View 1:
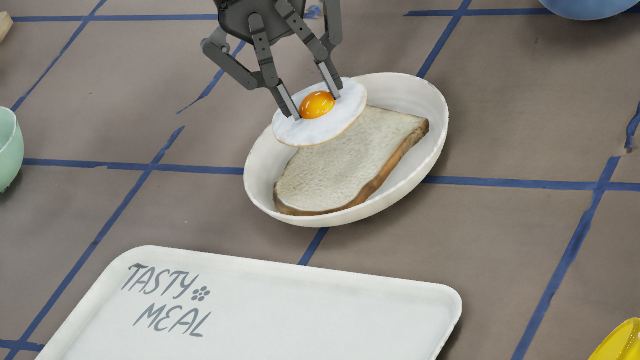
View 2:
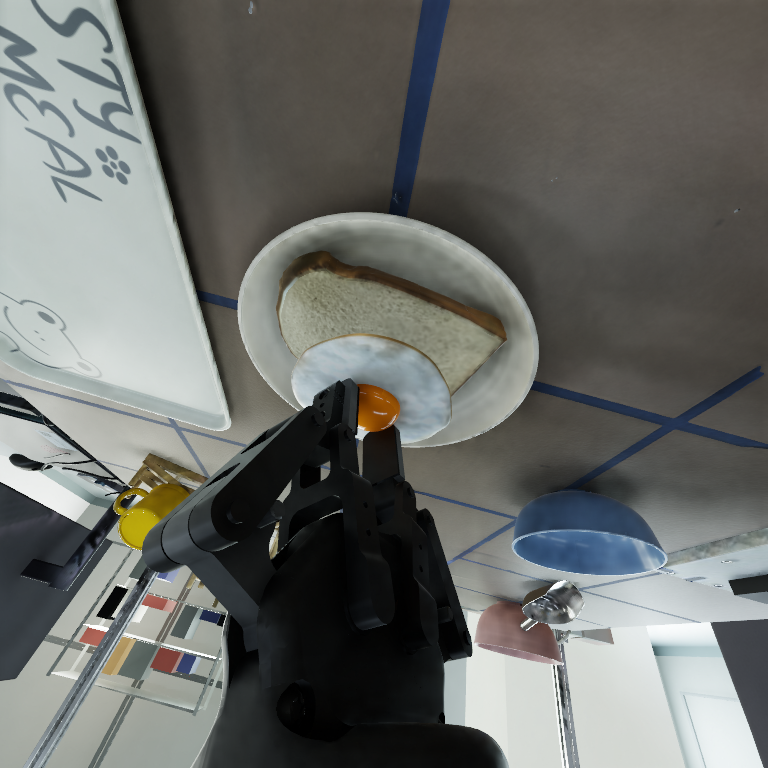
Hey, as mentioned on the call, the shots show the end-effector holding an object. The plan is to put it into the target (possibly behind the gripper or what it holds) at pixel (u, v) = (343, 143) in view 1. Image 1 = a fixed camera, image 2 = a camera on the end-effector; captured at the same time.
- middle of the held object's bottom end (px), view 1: (321, 114)
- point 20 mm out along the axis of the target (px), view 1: (336, 126)
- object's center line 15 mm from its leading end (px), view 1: (315, 101)
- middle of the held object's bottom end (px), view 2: (372, 395)
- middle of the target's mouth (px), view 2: (378, 367)
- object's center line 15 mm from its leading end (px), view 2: (366, 415)
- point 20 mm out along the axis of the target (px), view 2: (372, 389)
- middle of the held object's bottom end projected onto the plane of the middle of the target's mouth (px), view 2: (383, 357)
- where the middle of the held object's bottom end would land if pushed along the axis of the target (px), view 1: (334, 142)
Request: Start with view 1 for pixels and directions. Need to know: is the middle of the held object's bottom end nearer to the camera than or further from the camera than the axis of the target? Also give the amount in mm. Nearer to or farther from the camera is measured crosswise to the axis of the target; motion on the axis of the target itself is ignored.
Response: further, 8.2 mm
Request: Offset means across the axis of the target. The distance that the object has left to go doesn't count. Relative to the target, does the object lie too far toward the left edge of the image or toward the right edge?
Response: It lies too far toward the left edge.
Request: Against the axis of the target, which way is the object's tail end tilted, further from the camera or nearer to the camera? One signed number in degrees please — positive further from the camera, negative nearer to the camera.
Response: 1
